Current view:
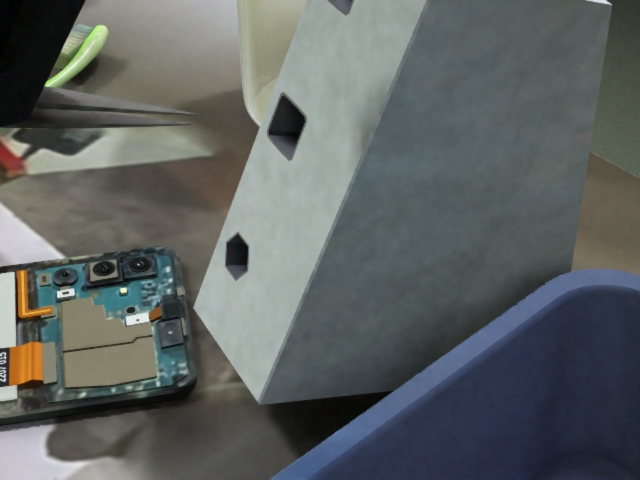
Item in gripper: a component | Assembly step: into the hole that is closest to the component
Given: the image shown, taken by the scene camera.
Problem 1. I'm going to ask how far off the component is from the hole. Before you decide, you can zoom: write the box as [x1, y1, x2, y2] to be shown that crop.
[30, 0, 390, 360]
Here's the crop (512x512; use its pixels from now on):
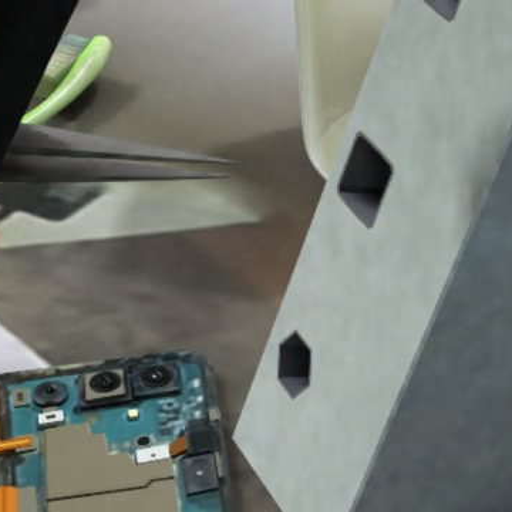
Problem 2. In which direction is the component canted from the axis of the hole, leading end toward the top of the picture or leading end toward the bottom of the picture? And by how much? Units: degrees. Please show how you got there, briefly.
Leading end at [231, 169]
30 mm back along its center line: [79, 157]
If it were straight, that would be at [75, 159]
The difference has a component of 2.2 px toward the top of the picture
At about 6.03 px/mm, that's 2.2 / 6.03 = 0.4 mm
Its rear end leans asin(0.4 / 30) = 1° that way, so its leading end points toward the bottom of the picture
So: Down, 1°
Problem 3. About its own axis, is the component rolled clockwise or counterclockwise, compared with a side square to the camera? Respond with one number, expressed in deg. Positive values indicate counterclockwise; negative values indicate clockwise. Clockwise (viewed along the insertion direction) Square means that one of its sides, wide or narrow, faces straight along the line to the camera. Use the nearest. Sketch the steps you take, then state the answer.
Across its leading end, its midline runs from [227, 177] to [235, 161]
Square to the camera, that would run from [230, 179] to [232, 159]
So it's rolled about 34° clockwise
So: -34
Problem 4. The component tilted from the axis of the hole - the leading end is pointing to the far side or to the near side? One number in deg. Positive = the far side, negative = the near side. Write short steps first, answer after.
If it were straight, the component would be seen about 60° from end-on
It's seen about 57° from end-on
Its rear end leans 60 - 57 = 3° to the near side, so its leading end points to the far side
So: +3
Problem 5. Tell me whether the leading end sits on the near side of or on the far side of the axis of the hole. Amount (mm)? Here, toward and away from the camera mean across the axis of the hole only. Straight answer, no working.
Near side, 2.5 mm
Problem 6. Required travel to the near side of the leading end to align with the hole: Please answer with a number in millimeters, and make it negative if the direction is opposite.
-2.5
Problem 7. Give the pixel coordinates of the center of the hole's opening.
[364, 179]
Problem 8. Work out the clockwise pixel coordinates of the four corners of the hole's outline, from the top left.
[359, 132], [393, 168], [370, 227], [337, 190]
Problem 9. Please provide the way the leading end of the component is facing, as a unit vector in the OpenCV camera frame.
[0.77, 0.00, 0.63]
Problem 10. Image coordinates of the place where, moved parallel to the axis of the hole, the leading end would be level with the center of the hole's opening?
[372, 178]
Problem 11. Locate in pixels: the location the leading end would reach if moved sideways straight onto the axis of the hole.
[224, 170]
